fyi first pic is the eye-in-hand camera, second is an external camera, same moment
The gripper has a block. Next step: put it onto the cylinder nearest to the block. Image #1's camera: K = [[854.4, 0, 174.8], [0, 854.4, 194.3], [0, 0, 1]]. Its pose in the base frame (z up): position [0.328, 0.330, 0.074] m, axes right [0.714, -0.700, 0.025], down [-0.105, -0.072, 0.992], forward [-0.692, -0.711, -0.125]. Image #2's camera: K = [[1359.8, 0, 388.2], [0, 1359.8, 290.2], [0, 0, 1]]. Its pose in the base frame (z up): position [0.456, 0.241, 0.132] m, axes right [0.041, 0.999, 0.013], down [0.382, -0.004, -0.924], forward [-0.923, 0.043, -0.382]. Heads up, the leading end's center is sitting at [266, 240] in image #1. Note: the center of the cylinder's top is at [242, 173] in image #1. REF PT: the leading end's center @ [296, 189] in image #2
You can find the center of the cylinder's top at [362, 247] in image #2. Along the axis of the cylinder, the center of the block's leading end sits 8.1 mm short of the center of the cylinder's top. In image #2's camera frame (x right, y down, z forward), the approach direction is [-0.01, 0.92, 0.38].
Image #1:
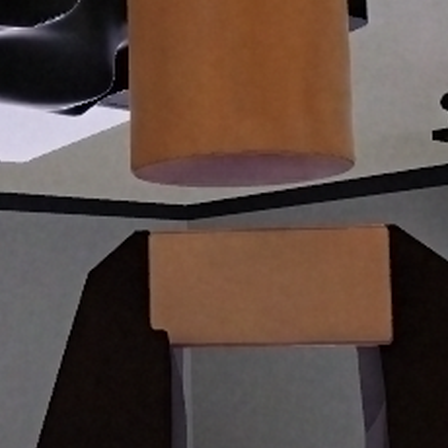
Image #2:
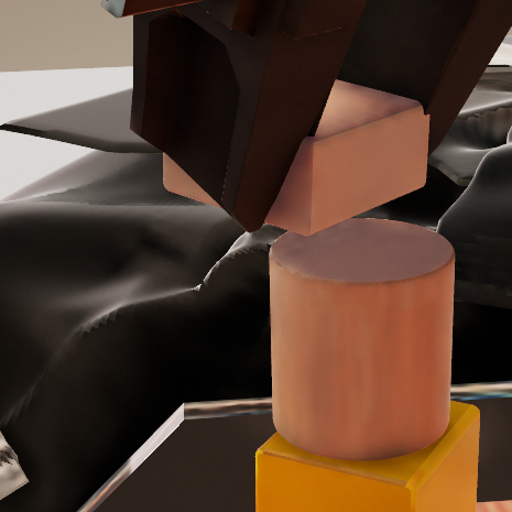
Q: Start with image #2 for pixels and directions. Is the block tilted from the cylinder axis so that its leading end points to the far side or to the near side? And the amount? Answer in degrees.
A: 1° to the far side
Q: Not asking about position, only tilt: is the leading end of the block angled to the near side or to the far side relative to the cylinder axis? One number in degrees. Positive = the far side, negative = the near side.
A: 1
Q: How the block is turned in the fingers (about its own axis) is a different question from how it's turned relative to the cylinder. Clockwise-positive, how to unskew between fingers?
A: +2°
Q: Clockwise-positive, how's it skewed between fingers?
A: -2°
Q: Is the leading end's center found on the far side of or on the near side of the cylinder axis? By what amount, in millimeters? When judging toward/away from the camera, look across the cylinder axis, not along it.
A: 4 mm to the far side
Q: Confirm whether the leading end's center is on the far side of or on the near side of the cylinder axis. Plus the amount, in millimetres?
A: 4 mm to the far side
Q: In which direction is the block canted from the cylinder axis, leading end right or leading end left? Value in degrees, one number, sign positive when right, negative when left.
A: -2
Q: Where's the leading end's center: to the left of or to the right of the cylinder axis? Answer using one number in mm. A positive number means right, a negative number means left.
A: -10
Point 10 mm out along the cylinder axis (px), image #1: [245, 250]
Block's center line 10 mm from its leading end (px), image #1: [269, 311]
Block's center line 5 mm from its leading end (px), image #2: [297, 159]
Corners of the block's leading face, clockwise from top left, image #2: [160, 190], [284, 147], [427, 188], [310, 239]
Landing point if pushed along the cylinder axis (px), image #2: [296, 237]
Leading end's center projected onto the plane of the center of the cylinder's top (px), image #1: [264, 183]
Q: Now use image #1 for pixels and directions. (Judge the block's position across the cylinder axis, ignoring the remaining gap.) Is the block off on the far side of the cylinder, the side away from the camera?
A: Yes
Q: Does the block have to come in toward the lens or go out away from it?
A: in
